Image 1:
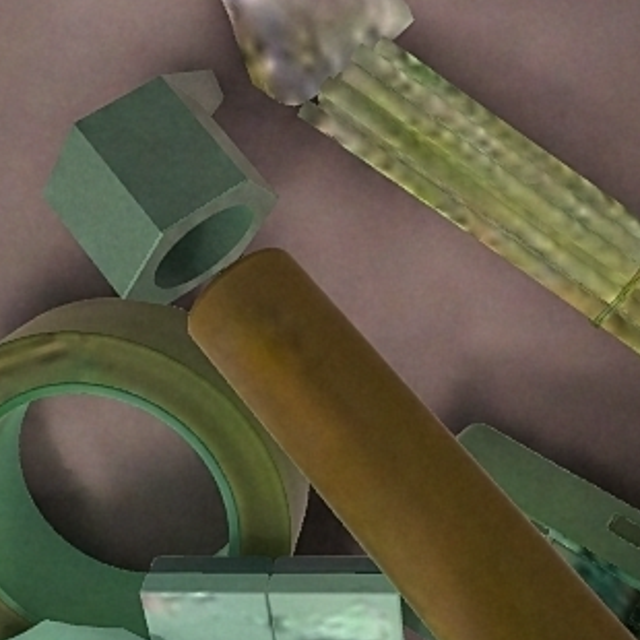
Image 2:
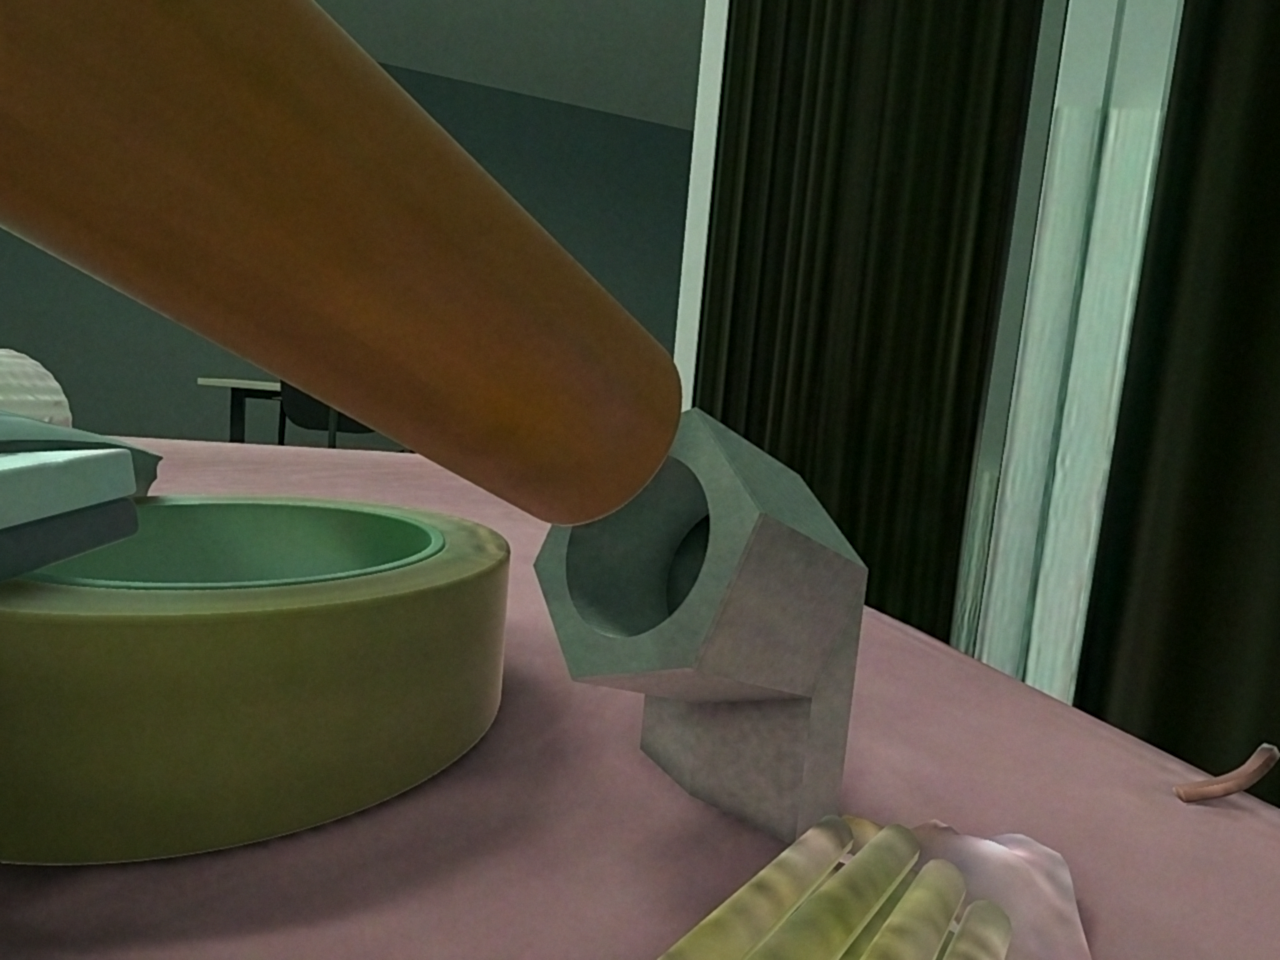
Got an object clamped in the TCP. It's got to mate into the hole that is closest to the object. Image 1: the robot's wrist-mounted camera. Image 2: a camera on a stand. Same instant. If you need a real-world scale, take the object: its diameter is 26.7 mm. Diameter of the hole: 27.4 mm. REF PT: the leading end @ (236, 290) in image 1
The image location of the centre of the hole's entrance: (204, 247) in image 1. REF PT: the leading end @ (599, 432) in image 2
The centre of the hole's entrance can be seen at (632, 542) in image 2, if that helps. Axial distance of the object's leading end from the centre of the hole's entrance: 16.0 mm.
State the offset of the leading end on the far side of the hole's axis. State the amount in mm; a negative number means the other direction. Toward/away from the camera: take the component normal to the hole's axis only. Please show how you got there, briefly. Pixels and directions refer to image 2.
Image 2: leading end at (599, 432), hole at (632, 542)
Image 1: leading end at (236, 290), hole at (204, 247)
Let g be the gap along the axis, d the offset away from image 2's camera, and s the offset downward in image 2
s ≈ -11.6 mm
In image 2 it looks 9.1 mm out along the axis: 0.7 g + 0.71 d + 0.06 s = 9.1
In image 1 it looks -0.4 mm across the axis (right is positive): -0.98 d + 0.21 s = -0.4
Solving: g = 16.1 mm, d = -2.1 mm
Answer: -2.1

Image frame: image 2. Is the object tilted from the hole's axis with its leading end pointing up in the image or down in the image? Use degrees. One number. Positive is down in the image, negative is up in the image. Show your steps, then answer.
Leading end at (599, 432)
50 mm back along its center line: (206, 140)
If it were straight, that would be at (166, 201)
The difference has a component of 69.0 px up in the image
At about 12.76 px/mm, that's 69.0 / 12.76 = 5.4 mm
Its back end leans asin(5.4 / 50) = 6° that way, so its leading end points down in the image
Answer: +6
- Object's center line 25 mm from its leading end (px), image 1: (311, 378)
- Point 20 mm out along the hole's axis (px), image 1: (259, 314)
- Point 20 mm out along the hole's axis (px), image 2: (528, 500)
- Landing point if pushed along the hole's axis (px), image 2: (675, 473)
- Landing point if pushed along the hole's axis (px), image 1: (190, 233)
